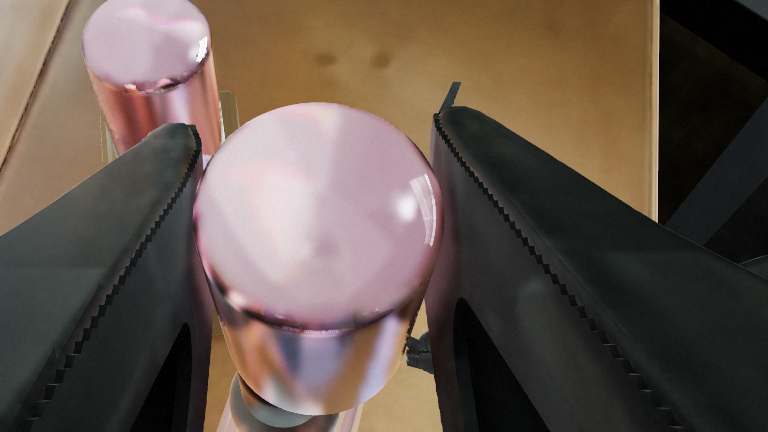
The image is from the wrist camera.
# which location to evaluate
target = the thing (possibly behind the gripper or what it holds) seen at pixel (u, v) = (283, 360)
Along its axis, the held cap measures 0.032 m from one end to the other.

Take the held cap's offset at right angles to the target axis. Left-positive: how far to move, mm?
4 mm
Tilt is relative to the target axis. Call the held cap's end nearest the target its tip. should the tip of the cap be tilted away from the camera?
no
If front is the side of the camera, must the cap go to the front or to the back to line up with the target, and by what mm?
To the back, 2 mm.
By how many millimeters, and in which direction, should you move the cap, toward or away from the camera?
2 mm away from the camera
